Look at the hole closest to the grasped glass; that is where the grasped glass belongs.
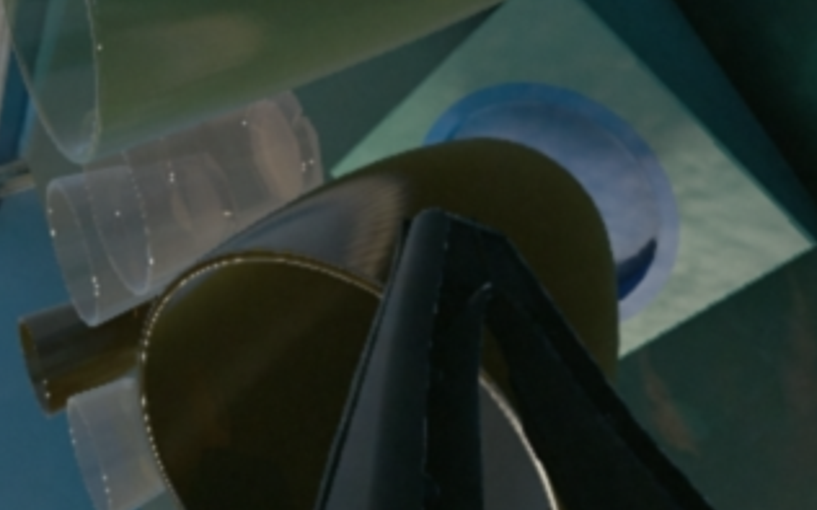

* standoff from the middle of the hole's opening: 27.0 mm
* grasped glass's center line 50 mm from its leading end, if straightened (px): [408, 355]
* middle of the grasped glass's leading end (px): [502, 235]
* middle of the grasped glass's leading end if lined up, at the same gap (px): [500, 257]

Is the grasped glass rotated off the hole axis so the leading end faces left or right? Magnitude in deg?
0°
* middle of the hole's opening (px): [536, 210]

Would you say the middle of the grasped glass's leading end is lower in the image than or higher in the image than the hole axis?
higher

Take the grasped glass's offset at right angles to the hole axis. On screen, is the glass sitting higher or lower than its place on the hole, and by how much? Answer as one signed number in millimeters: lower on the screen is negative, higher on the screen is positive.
+5.5 mm

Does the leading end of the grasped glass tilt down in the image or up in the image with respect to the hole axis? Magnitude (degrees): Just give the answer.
up, 1°
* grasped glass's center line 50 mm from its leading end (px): [408, 362]
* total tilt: 1°
